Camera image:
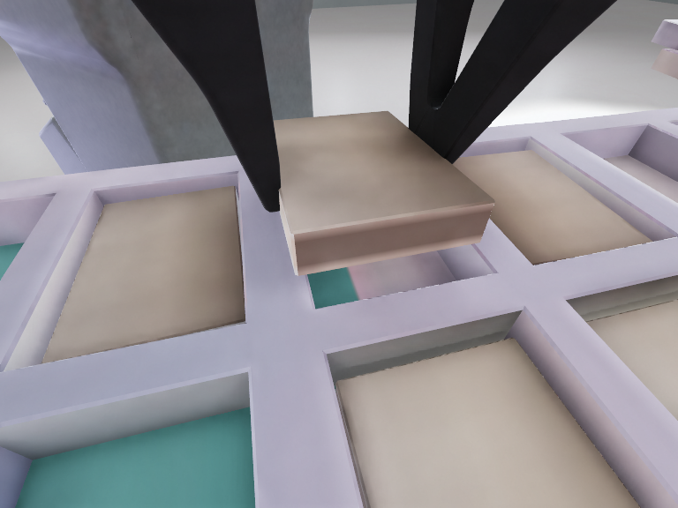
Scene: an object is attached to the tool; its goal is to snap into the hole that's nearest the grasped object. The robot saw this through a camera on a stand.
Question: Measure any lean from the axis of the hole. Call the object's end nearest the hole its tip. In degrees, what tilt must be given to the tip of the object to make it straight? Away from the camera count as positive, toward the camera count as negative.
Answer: +3°
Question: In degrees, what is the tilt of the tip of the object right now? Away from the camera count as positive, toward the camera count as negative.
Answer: -3°
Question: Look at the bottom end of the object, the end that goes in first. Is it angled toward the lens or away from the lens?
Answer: toward
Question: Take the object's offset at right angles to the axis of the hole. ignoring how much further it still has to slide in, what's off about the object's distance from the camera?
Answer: it's too close
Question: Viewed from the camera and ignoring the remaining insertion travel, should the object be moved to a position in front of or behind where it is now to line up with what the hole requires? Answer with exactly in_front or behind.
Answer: behind
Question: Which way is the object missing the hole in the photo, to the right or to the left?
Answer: It's missing it to the left.
